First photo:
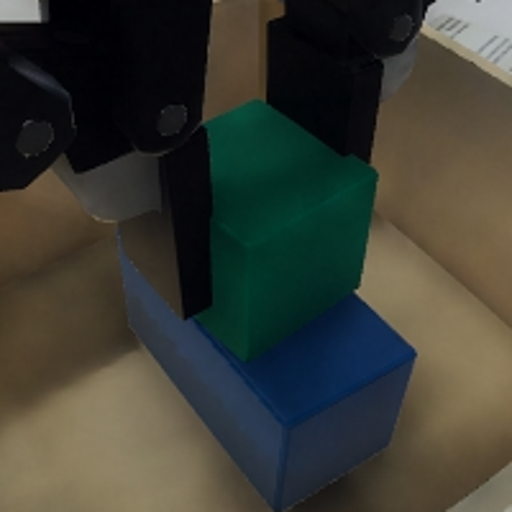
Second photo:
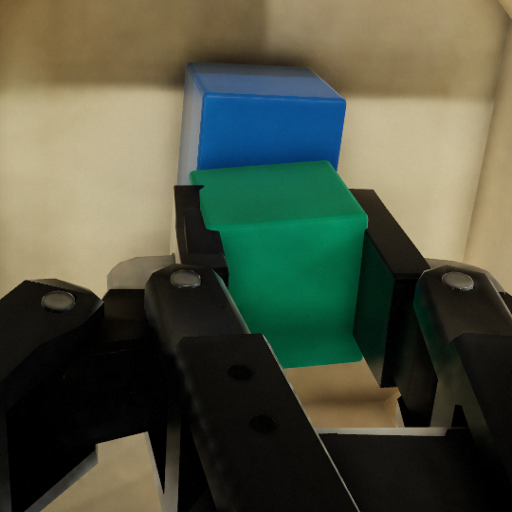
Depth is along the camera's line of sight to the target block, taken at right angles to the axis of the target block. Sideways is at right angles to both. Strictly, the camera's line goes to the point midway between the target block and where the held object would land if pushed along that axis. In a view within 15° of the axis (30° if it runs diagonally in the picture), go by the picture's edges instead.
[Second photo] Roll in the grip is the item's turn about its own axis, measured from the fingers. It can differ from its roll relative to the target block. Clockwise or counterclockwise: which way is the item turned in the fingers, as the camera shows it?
counterclockwise
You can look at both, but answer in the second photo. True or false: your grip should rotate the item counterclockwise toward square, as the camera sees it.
False
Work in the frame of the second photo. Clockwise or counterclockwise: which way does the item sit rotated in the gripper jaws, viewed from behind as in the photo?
Counterclockwise
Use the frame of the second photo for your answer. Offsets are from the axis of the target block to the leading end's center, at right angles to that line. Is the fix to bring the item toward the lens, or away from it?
Away from the lens, 1.0 mm.
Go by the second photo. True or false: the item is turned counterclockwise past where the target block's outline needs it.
True
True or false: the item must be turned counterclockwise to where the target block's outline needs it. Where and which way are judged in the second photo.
False
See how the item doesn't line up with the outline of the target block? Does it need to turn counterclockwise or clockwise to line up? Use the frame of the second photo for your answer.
clockwise
